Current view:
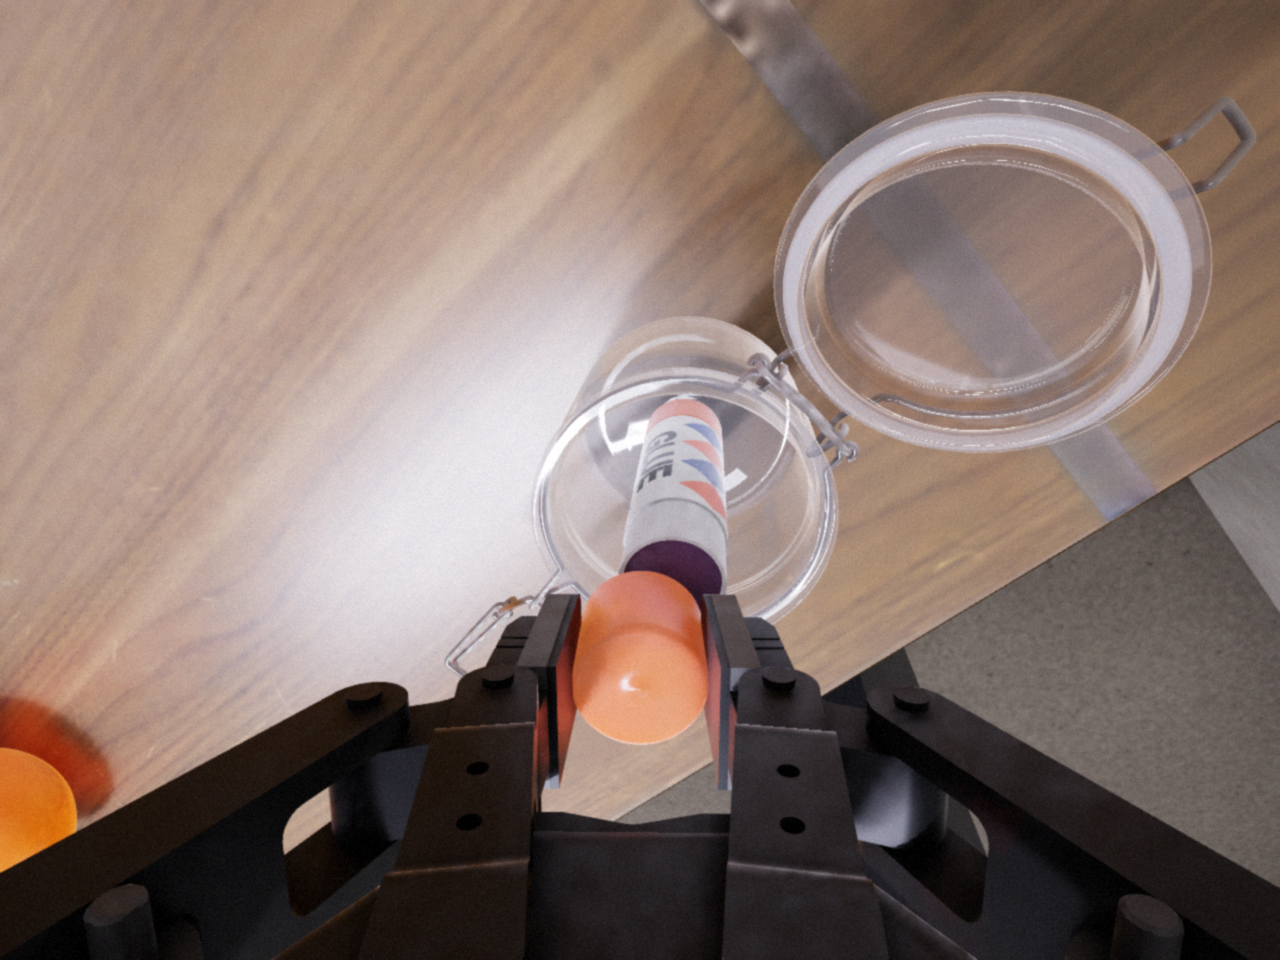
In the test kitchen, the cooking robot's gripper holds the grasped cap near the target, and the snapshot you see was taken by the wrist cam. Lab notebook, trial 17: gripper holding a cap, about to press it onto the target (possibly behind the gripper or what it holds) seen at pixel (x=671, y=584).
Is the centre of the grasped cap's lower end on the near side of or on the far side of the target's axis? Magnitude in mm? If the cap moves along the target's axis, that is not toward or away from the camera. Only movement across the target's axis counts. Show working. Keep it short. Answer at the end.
Leading end at (641, 625), target at (671, 584)
Gap along the axis ≈ 7.1 mm
Pushed straight on, it lands at (644, 607)
Its miss has a component of 26.4 px to the far side
Scale that way ≈ 3.64 px/mm
Offset = 26.4 / 3.64 = 7.3 mm
=> 7.3 mm to the far side
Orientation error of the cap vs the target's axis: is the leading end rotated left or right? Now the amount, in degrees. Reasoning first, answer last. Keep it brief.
Leading end at (641, 625)
20 mm back along its center line: (640, 675)
If it were straight, that would be at (633, 685)
The difference has a component of 5.7 px right
At about 5.02 px/mm, that's 5.7 / 5.02 = 1.1 mm
Its rear end leans asin(1.1 / 20) = 3° that way, so its leading end points left
=> 3° left
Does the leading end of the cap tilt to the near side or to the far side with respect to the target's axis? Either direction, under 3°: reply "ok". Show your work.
If it were straight, the cap would be seen about 36° from end-on
It's seen about 29° from end-on
Its rear end leans 36 - 29 = 7° to the near side, so its leading end points to the far side
=> Far side
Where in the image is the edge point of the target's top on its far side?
(666, 629)
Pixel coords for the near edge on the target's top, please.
(677, 536)
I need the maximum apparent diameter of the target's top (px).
109
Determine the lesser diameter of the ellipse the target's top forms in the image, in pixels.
92
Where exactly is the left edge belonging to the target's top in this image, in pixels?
(617, 578)
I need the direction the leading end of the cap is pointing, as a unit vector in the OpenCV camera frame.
[0.01, -0.30, 0.96]
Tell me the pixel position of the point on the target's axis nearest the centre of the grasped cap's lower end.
(670, 602)
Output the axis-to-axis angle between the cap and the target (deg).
8
